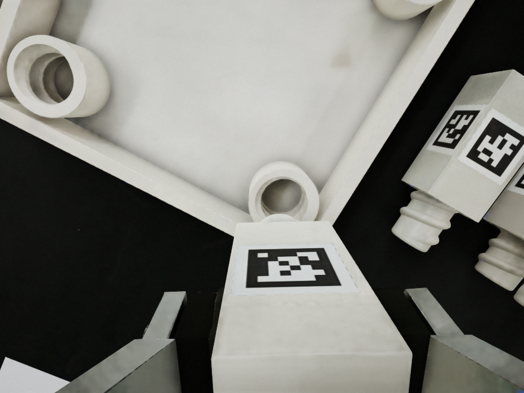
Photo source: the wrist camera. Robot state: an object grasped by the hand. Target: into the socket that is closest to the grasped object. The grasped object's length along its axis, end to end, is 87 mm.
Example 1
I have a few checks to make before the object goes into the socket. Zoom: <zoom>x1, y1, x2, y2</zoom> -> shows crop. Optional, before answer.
<zoom>120, 93, 420, 393</zoom>
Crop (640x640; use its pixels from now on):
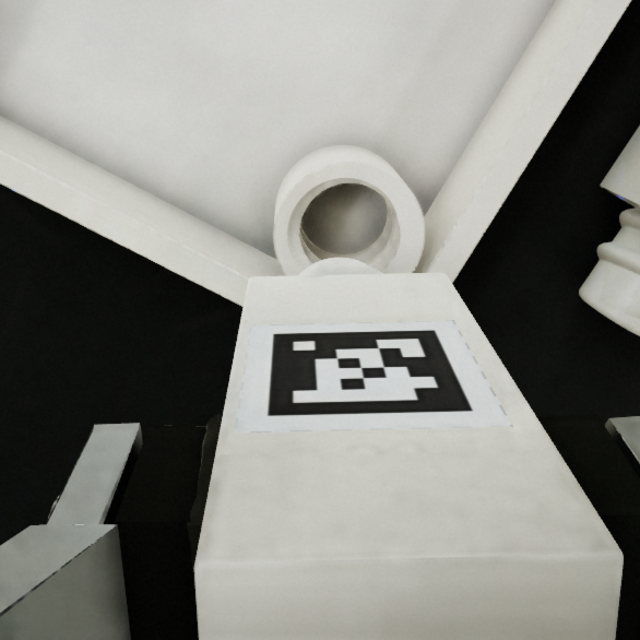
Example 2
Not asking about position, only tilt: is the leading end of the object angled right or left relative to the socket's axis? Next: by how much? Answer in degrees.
0 deg
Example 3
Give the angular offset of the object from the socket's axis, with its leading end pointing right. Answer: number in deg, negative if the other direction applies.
0
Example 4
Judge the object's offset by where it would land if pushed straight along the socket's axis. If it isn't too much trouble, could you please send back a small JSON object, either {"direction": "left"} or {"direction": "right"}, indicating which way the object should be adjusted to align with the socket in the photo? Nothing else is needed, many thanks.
{"direction": "right"}
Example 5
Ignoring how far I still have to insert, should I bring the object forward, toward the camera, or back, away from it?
I should bring it forward.
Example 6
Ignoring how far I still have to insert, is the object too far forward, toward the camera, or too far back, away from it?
It's too far back.
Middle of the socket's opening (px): [345, 232]
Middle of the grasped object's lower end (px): [338, 305]
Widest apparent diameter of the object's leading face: 106 px
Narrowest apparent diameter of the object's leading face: 98 px
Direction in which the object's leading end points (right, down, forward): [-0.01, -0.25, 0.97]
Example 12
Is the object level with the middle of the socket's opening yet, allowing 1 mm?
No
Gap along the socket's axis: 19 mm
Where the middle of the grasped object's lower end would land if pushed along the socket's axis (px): [332, 274]
